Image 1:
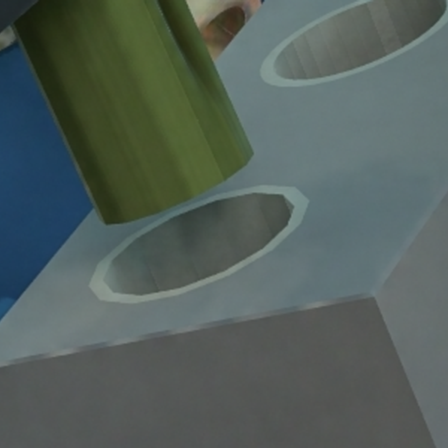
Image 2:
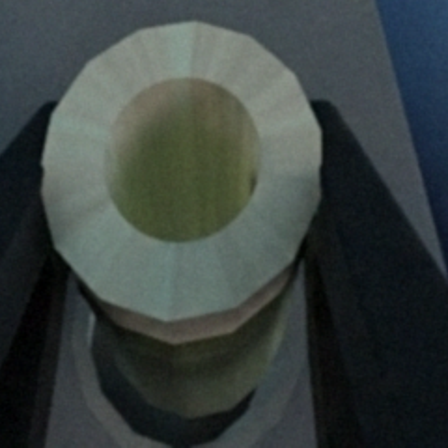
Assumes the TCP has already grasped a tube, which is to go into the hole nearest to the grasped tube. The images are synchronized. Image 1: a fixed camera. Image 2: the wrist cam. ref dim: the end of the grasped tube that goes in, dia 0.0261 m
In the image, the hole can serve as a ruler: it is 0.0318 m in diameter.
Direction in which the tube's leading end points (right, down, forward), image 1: [0.41, 0.88, 0.24]

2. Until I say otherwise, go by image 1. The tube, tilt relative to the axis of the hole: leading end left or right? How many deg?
Right, 1°

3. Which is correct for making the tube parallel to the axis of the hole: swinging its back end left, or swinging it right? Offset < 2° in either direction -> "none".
none
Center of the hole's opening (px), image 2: (191, 318)
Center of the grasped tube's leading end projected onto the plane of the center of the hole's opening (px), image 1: (200, 242)
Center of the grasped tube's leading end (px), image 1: (176, 186)

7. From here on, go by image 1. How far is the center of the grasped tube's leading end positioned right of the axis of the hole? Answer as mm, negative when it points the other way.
+0.3
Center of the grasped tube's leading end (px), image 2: (197, 307)
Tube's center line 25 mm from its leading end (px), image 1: (110, 40)

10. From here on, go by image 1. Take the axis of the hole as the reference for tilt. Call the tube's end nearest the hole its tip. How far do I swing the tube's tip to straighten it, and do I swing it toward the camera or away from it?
8°, away from the camera

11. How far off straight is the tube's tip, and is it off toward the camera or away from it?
8°, toward the camera

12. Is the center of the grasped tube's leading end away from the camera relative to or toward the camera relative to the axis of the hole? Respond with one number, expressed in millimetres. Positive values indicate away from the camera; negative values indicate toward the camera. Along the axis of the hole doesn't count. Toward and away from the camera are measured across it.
+0.2
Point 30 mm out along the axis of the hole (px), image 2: (208, 290)
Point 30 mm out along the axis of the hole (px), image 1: (126, 72)
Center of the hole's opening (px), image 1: (198, 243)
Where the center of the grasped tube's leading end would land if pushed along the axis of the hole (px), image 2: (192, 315)

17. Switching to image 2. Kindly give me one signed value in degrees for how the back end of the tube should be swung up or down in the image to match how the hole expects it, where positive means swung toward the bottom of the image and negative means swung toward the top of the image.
+5°

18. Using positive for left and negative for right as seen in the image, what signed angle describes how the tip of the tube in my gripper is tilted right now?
-6°
